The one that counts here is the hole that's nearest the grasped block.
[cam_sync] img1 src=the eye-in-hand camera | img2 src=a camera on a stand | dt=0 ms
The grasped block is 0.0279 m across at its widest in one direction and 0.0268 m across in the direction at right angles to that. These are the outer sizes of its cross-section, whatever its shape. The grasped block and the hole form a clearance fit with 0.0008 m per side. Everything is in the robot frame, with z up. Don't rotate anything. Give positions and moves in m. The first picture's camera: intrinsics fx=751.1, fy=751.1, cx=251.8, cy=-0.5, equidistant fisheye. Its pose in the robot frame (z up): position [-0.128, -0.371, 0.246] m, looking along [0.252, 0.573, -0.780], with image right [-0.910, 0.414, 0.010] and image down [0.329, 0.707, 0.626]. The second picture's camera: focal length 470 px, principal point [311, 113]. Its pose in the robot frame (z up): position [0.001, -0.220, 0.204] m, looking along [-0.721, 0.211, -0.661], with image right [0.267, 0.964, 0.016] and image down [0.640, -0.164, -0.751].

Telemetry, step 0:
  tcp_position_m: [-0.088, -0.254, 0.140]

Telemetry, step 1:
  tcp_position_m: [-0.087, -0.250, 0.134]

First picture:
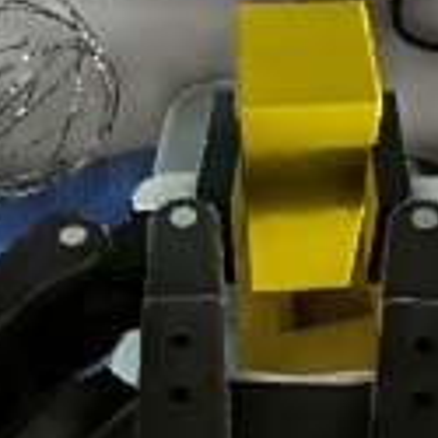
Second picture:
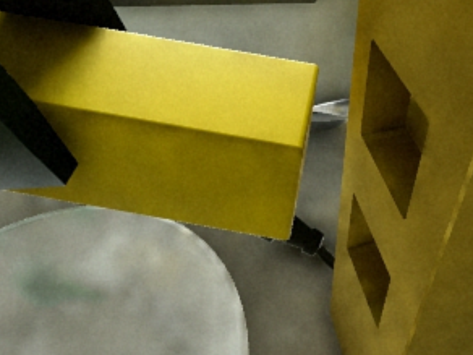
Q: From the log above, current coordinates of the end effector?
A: [-0.087, -0.250, 0.134]

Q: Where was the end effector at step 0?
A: [-0.088, -0.254, 0.140]
